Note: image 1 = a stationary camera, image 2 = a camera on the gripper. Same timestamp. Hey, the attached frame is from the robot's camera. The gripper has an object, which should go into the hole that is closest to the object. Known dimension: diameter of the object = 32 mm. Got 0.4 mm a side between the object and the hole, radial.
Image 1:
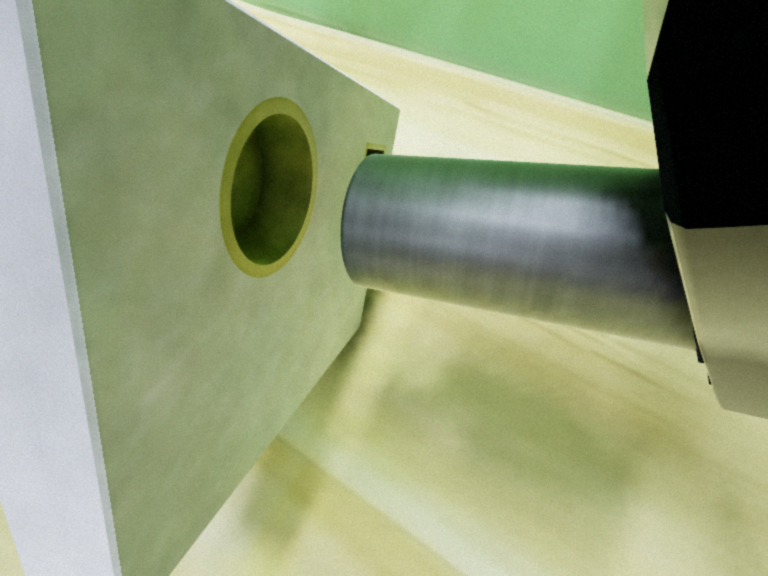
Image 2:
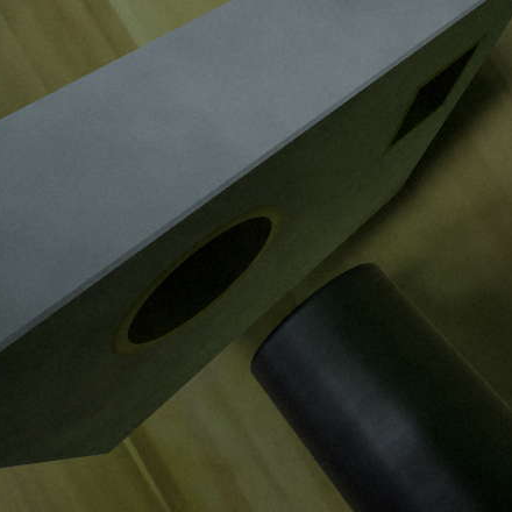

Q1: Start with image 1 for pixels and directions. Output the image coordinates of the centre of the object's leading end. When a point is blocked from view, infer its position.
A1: [370, 222]
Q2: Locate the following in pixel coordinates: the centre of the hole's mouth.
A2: [278, 194]
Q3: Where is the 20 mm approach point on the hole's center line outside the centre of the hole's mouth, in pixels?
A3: [362, 215]
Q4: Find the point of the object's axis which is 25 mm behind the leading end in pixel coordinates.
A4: [472, 235]
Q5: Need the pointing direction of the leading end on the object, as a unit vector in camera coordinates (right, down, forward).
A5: [-0.93, -0.18, 0.33]
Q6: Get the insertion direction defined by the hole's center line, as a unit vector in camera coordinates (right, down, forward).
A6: [-0.95, -0.27, 0.18]
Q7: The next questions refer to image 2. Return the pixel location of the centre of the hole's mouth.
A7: [206, 280]
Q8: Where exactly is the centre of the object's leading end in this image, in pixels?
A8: [315, 317]
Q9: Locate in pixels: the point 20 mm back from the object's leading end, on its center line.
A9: [383, 399]
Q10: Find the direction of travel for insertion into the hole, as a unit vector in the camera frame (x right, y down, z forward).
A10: [-0.71, -0.69, 0.15]
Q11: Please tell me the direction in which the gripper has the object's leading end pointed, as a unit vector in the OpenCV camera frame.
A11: [-0.64, -0.70, 0.32]
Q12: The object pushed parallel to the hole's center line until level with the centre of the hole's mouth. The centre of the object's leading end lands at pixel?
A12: [251, 250]
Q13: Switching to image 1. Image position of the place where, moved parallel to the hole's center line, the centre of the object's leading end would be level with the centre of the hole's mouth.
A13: [300, 205]
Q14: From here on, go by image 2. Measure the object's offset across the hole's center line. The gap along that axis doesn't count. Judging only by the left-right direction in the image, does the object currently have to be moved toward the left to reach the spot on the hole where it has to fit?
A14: Yes
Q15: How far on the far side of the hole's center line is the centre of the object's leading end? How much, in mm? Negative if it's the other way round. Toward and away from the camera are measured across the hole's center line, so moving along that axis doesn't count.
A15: +6
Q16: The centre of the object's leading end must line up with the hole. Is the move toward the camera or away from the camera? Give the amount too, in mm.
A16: 6 mm toward
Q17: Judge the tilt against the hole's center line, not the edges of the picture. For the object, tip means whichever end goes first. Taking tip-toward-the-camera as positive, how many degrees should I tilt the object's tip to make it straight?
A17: 9 degrees
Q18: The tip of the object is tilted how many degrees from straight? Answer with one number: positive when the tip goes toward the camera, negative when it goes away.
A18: -9°
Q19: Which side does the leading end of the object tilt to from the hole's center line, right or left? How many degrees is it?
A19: 5 degrees right
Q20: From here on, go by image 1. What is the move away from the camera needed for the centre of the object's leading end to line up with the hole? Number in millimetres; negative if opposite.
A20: -12
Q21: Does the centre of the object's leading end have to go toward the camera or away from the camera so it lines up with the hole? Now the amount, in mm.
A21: 12 mm toward
